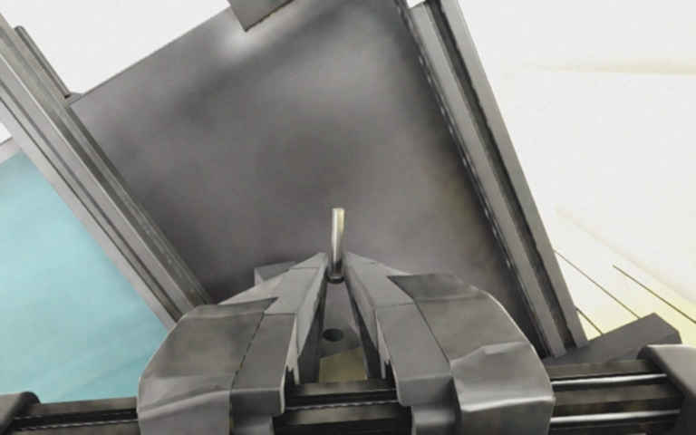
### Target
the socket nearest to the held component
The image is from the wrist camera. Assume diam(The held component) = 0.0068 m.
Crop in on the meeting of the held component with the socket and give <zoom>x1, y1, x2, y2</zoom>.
<zoom>220, 210, 410, 400</zoom>
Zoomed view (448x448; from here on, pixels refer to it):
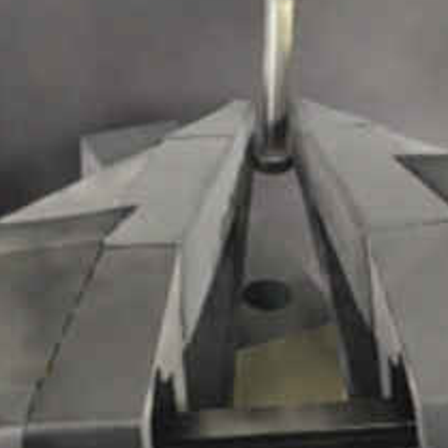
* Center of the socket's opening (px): (267, 294)
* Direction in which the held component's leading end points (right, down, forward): [-0.03, 0.95, 0.32]
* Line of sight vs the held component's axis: 63 degrees
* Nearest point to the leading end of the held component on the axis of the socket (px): (270, 181)
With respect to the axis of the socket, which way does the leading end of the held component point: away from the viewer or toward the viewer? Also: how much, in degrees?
Toward, 1 degree
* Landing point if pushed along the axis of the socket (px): (269, 276)
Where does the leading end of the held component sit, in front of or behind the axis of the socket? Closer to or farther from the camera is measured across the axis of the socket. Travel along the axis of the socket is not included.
Behind
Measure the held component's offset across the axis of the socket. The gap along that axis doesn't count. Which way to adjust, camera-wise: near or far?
Near.
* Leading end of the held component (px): (272, 166)
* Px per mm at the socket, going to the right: 6.0
